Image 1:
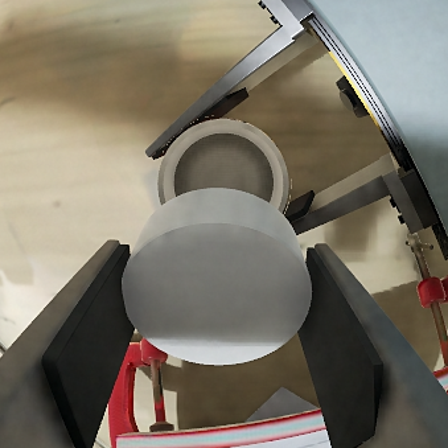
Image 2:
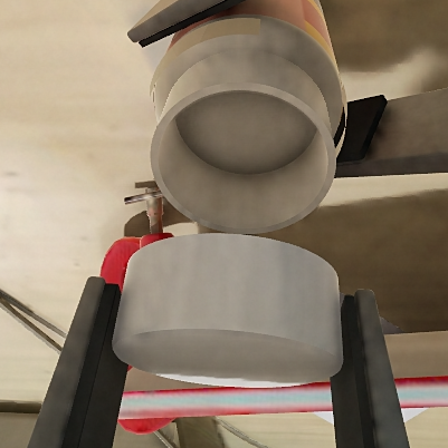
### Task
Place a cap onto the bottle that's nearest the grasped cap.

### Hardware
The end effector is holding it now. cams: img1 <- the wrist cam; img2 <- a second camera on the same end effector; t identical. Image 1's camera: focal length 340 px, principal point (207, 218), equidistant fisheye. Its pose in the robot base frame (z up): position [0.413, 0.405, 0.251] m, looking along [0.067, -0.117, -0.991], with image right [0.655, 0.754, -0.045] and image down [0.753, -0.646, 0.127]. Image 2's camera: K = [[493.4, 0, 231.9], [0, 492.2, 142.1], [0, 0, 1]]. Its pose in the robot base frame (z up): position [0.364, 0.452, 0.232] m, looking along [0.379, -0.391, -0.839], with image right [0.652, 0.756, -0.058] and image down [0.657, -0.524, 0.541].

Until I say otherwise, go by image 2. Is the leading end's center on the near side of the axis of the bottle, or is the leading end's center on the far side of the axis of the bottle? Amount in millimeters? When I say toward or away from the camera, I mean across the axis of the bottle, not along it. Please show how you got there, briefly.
Leading end at (231, 280), bottle at (242, 166)
Gap along the axis ≈ 15.1 mm
Pushed straight on, it lands at (235, 238)
Its miss has a component of 72.0 px to the far side
Scale that way ≈ 2.92 px/mm
Offset = 72.0 / 2.92 = 24.7 mm
Answer: 24.7 mm to the far side
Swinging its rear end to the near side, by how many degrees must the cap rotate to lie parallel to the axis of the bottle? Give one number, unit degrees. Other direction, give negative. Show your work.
If it were straight, the cap would be seen about 49° from end-on
It's seen about 69° from end-on
Its rear end leans 69 - 49 = 20° to the far side, so its leading end points to the near side
Answer: 20
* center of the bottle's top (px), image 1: (223, 185)
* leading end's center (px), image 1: (217, 265)
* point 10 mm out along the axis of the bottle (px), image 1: (223, 186)
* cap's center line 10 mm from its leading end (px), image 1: (216, 285)
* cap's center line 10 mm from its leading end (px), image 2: (229, 320)
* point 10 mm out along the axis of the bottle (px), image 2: (240, 191)
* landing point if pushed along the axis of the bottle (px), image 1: (218, 254)
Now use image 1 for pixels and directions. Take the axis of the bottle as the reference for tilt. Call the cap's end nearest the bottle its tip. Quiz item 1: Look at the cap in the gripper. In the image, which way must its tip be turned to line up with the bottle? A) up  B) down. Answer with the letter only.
B
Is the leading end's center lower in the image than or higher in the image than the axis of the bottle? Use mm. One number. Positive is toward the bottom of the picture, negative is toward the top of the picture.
24.6
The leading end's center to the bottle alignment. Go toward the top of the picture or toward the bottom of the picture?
up
